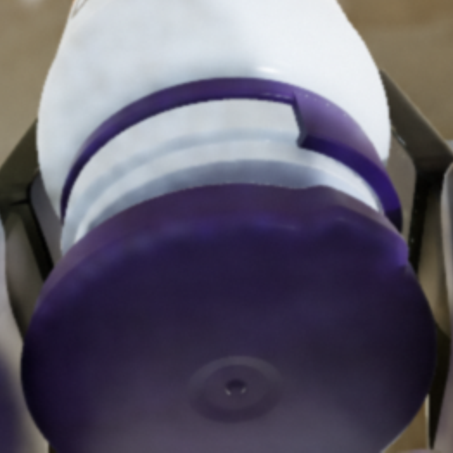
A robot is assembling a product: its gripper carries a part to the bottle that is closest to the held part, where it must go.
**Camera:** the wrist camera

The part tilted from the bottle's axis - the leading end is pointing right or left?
Right
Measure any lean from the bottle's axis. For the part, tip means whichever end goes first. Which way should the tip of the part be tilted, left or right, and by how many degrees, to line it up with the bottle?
Left, 2 degrees
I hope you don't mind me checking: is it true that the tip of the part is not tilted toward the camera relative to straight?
Yes
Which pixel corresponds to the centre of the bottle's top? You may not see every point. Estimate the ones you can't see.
(234,273)
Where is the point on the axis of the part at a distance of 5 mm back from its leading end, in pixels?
(239,387)
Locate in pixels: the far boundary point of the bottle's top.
(242,348)
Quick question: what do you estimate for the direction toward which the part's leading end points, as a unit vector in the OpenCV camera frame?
[-0.07, -0.41, 0.91]
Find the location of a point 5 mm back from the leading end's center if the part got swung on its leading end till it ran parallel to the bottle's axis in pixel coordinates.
(242,394)
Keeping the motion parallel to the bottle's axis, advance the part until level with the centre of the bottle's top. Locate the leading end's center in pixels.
(228,274)
